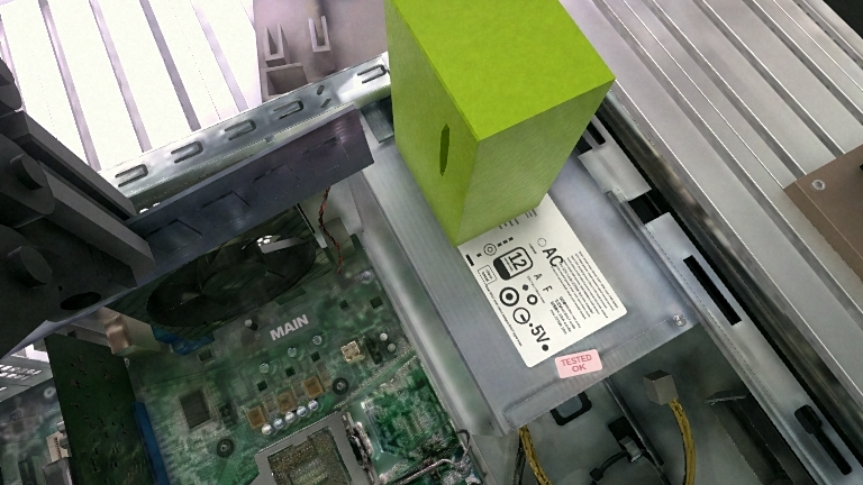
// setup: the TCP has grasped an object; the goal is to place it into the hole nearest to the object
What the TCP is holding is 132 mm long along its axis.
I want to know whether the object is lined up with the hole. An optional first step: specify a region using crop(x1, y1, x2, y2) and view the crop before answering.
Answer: crop(90, 0, 550, 460)
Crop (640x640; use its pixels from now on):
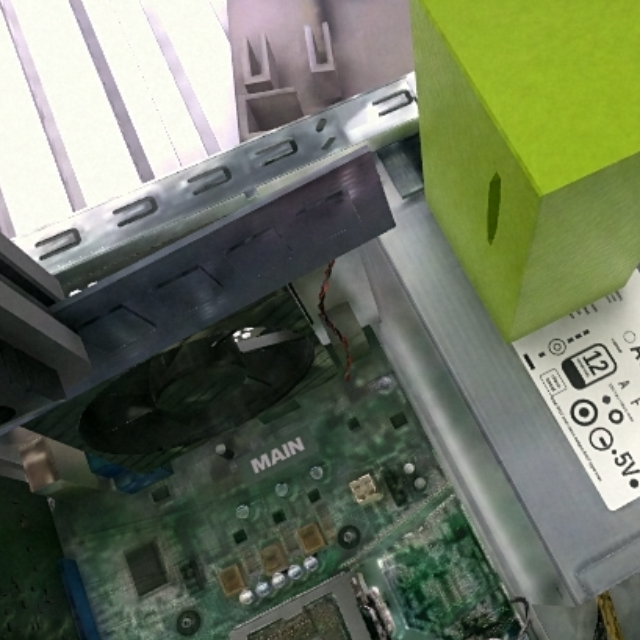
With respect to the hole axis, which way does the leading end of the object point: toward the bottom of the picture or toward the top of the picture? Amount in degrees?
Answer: 3 deg up
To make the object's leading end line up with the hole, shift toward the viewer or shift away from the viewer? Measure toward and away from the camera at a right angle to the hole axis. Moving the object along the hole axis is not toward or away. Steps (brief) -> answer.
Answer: Leading end at (383, 190), hole at (493, 211)
Gap along the axis ≈ 20.6 mm
Pushed straight in, it lands at (485, 145)
Its miss has a component of 18.6 px toward the viewer
Scale that way ≈ 1.43 px/mm
Offset = 18.6 / 1.43 = 13.0 mm
Final answer: Away
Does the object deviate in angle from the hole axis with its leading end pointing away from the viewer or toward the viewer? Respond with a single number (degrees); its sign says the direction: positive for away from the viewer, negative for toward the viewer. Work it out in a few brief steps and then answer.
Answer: If it were straight, the object would be seen about 82° from end-on
It's seen about 85° from end-on
Its tail end leans 85 - 82 = 3° away from the viewer, so its leading end points toward the viewer
Final answer: -3
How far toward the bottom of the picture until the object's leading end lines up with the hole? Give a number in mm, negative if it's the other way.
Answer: 12.1
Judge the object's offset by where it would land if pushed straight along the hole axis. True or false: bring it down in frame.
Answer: True
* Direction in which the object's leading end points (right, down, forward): [0.87, -0.48, 0.10]
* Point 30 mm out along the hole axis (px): (359, 272)
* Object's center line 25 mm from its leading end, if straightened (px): (252, 247)
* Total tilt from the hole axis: 5 deg
